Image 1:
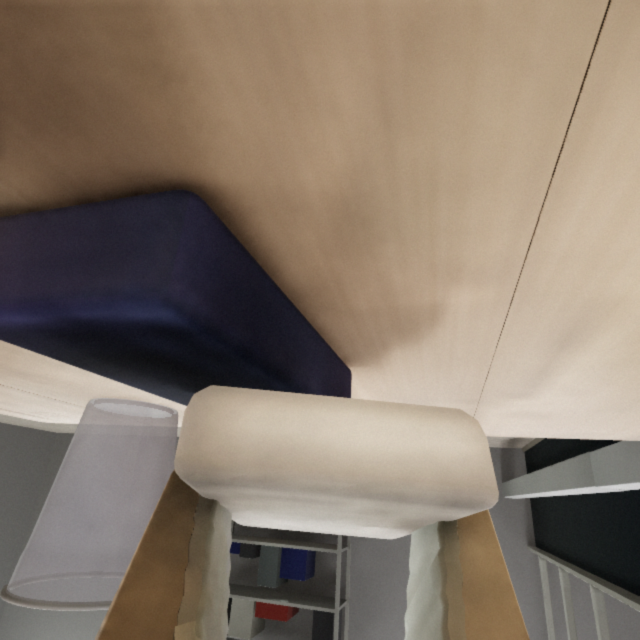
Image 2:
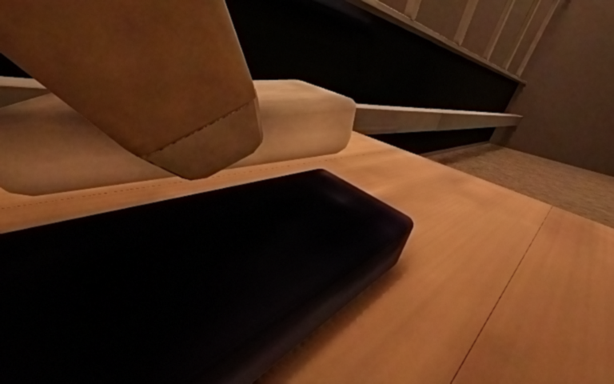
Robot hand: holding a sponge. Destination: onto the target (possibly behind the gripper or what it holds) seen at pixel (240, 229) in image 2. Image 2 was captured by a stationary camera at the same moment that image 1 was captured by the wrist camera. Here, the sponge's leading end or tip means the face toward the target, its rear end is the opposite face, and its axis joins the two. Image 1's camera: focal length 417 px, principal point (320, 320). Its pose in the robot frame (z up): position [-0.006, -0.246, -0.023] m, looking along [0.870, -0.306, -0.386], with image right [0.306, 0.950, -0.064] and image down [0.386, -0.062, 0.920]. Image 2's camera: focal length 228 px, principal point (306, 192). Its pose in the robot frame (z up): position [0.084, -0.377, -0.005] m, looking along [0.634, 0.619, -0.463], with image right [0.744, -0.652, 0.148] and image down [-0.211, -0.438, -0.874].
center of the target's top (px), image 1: (214, 391)
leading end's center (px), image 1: (325, 446)
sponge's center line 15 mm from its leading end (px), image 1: (321, 499)
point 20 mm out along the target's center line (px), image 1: (203, 454)
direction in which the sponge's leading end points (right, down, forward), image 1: [0.08, -0.85, 0.52]
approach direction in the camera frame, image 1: [0.06, -0.92, 0.39]
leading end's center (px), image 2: (212, 144)
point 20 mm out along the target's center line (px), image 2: (241, 172)
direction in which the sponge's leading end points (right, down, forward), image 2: [-0.02, 0.85, 0.53]
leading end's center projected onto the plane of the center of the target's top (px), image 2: (214, 179)
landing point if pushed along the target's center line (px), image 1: (328, 394)

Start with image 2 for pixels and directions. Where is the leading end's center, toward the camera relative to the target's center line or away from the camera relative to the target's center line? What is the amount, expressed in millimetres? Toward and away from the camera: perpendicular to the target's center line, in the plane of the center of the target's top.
36.9 mm away

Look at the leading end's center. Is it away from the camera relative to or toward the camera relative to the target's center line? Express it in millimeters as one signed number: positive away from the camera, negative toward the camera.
+36.9

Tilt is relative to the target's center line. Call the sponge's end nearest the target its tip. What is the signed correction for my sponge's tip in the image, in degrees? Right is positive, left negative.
-8°

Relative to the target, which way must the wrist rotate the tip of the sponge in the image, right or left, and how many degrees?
Left, 8 degrees

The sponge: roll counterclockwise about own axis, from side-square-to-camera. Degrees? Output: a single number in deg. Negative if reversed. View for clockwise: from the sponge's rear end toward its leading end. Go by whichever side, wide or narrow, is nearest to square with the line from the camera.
-2

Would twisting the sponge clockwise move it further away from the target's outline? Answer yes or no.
Yes

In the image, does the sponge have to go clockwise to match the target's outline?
No.

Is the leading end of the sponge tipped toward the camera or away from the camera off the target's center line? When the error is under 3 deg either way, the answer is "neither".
neither
